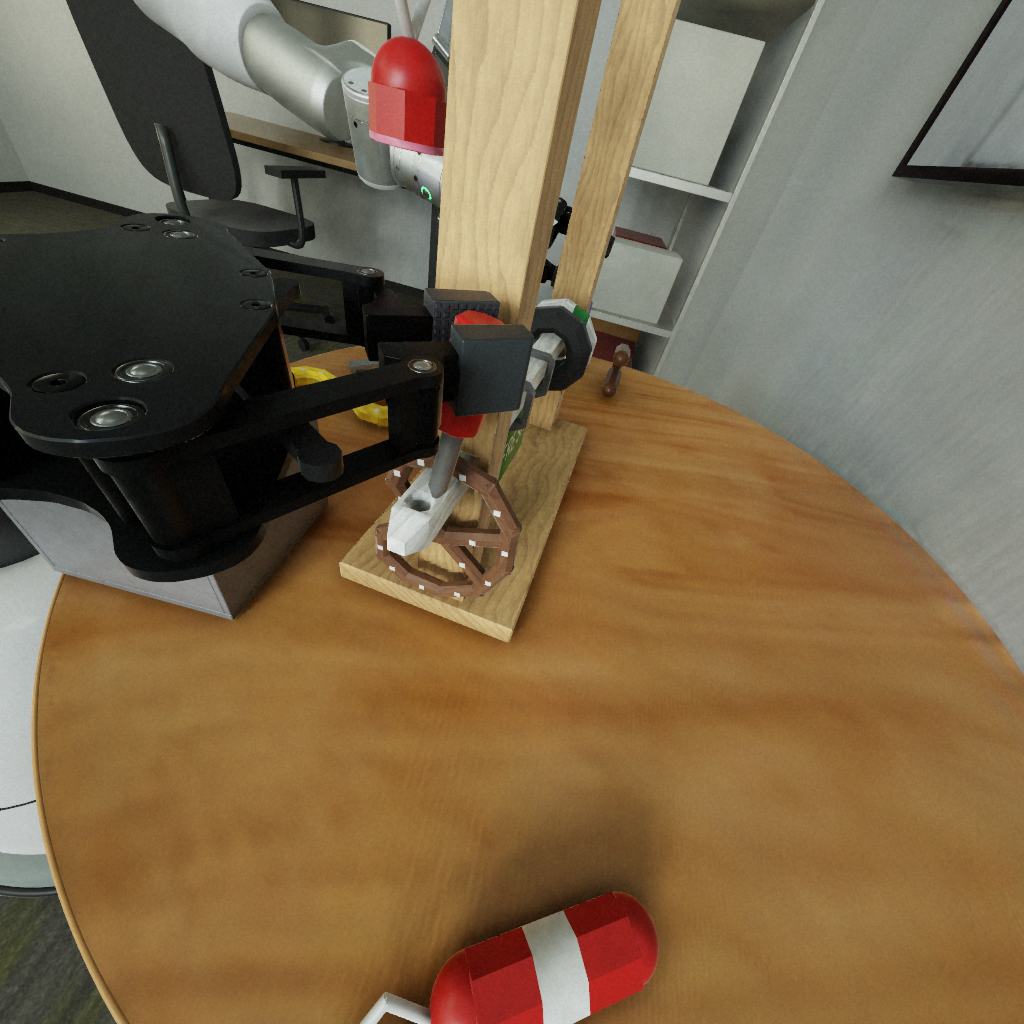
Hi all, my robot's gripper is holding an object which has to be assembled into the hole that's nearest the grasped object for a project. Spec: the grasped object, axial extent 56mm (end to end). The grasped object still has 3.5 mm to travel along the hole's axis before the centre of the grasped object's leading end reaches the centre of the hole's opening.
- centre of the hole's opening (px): [420, 501]
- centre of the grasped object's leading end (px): [435, 496]
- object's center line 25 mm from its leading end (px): [454, 431]
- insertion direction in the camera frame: [-0.19, 0.73, 0.66]
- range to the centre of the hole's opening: 13.9 cm
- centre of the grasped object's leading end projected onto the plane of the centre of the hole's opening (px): [434, 504]
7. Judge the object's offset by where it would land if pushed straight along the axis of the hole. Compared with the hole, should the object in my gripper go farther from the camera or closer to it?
It should go farther from the camera.
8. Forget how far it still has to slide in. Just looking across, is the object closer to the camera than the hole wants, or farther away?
closer
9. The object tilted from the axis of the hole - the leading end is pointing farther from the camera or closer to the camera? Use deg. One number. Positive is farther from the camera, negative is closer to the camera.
0
